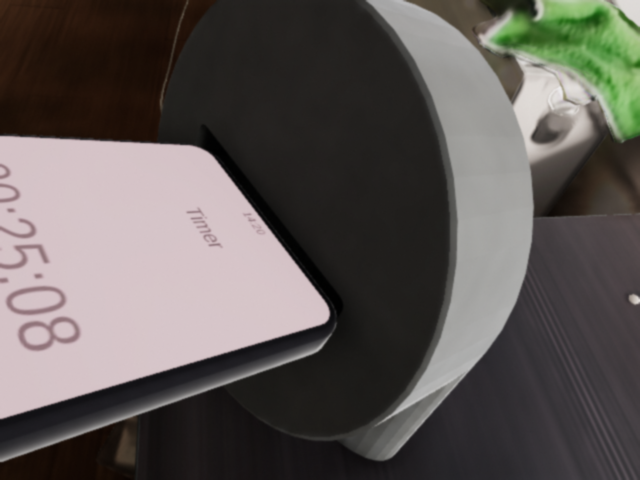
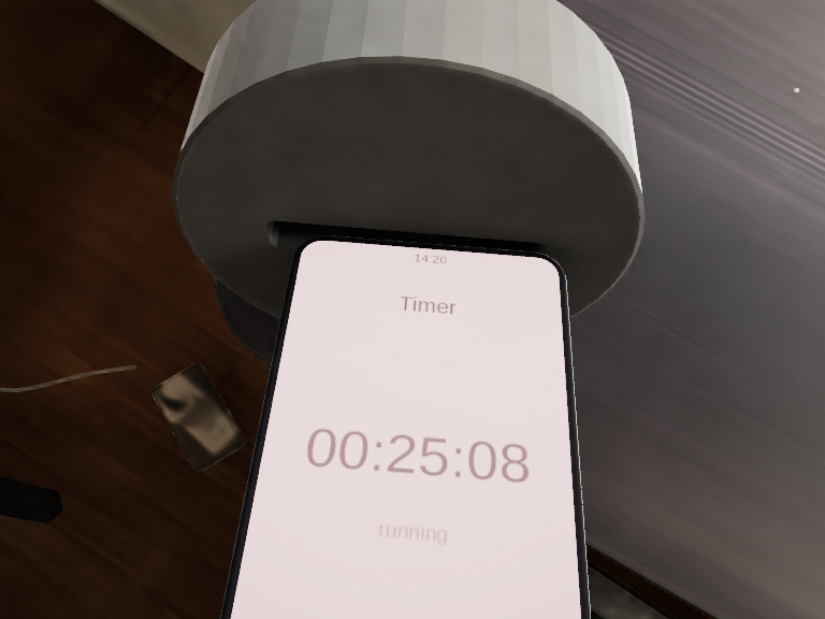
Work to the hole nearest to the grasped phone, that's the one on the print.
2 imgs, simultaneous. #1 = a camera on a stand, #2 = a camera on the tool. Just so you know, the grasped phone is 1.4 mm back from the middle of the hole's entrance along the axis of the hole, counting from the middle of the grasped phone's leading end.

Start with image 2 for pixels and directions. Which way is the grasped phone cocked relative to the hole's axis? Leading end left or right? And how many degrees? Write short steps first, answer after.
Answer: Leading end at (430, 251)
50 mm back along its center line: (420, 412)
If it were straight, that would be at (420, 416)
The difference has a component of 0.9 px left
At about 4.08 px/mm, that's 0.9 / 4.08 = 0.2 mm
Its rear end leans asin(0.2 / 50) = 0° that way
So: 0 degrees

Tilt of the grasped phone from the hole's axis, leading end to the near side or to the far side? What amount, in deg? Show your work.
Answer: If it were straight, the grasped phone would be seen about 54° from end-on
It's seen about 51° from end-on
Its rear end leans 54 - 51 = 3° to the near side, so its leading end points to the far side
So: Far side, 3 degrees

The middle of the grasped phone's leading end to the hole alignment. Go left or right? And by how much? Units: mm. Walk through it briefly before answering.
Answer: Leading end at (430, 251), hole at (406, 245)
Gap along the axis ≈ 1.4 mm
Pushed straight in, it lands at (430, 247)
Its miss has a component of 24.4 px right
Scale that way ≈ 3.52 px/mm
Offset = 24.4 / 3.52 = 6.9 mm
So: Left, 6.9 mm

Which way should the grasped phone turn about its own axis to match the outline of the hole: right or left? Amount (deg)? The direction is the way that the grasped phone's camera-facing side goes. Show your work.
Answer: Across its leading end, its midline runs from (312, 241) to (548, 260)
Matched to the hole, that would run from (312, 241) to (547, 261)
So it's rolled about 1° left
So: Right, 1 degree
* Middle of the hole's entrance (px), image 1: (257, 217)
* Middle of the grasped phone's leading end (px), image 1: (265, 234)
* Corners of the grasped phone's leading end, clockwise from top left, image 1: (215, 150), (343, 313), (326, 336), (206, 173)
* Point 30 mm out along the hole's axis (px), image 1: (160, 229)
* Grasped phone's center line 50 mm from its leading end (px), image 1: (80, 253)
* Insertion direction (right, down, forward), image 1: [0.72, -0.13, 0.68]
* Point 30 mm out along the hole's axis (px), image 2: (398, 338)
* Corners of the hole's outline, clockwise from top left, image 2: (265, 219), (548, 243), (538, 269), (270, 246)
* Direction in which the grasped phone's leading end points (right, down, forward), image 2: [0.06, -0.83, 0.55]
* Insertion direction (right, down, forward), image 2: [0.06, -0.86, 0.51]
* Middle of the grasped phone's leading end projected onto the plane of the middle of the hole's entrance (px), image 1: (269, 233)
